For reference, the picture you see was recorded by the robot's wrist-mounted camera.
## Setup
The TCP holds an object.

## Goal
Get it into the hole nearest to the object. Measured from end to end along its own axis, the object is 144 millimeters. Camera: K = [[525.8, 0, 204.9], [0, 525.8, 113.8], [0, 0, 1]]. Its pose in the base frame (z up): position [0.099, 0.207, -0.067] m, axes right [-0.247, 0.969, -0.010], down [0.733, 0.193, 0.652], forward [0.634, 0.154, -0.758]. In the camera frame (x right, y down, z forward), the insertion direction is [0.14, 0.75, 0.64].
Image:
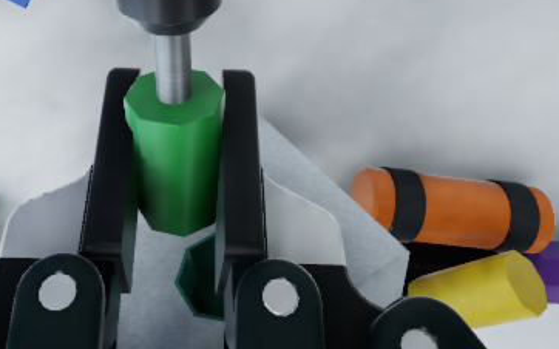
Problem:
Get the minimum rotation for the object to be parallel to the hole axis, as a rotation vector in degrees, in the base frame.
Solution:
[-1, 2, 8]

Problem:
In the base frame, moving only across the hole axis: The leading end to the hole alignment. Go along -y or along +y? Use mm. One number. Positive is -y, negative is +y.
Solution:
-7.1

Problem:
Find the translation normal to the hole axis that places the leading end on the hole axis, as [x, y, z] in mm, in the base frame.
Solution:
[-2.9, 7.1, 5.6]

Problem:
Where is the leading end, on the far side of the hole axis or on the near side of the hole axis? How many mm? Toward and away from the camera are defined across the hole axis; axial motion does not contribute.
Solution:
Far side, 7.0 mm

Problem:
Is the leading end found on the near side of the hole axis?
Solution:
No

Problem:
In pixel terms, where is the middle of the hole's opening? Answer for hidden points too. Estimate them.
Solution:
[228, 273]

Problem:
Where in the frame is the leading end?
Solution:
[180, 204]

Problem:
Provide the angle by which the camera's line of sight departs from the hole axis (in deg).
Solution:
32.9°

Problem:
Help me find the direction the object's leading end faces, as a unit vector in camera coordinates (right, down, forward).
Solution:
[0.01, 0.78, 0.63]

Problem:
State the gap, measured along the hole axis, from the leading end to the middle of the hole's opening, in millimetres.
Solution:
17.3 mm

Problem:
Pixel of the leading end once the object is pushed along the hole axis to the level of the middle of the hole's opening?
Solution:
[193, 253]
